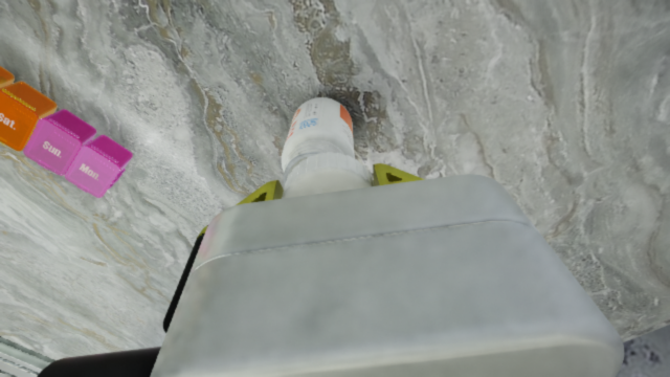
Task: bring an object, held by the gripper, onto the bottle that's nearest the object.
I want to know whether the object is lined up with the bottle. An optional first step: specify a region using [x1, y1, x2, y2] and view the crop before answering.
[250, 50, 430, 230]
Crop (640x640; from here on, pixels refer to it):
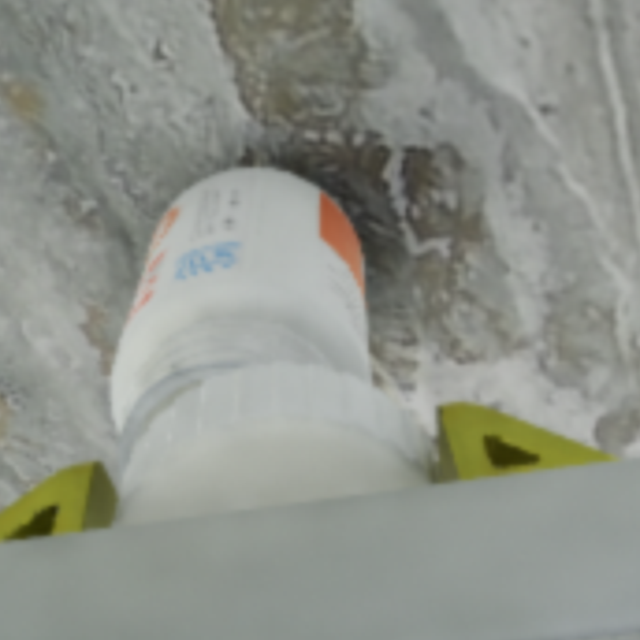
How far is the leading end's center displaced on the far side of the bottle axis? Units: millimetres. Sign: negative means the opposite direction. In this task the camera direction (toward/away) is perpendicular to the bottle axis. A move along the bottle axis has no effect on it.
-13
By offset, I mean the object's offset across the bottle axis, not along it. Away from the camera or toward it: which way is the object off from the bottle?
toward
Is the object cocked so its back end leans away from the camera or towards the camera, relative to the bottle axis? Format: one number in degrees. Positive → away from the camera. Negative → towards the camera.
-7
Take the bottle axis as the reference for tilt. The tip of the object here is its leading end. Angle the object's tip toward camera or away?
toward
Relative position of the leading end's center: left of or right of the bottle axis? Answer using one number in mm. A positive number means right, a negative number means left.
8
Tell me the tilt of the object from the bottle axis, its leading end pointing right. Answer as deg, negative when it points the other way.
-2
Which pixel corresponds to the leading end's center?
[284, 517]
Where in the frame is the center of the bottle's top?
[233, 467]
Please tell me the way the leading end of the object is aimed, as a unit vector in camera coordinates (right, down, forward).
[-0.02, -0.43, 0.90]
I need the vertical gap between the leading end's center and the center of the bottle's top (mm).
31 mm
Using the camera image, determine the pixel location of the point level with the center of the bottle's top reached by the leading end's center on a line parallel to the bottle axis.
[290, 399]
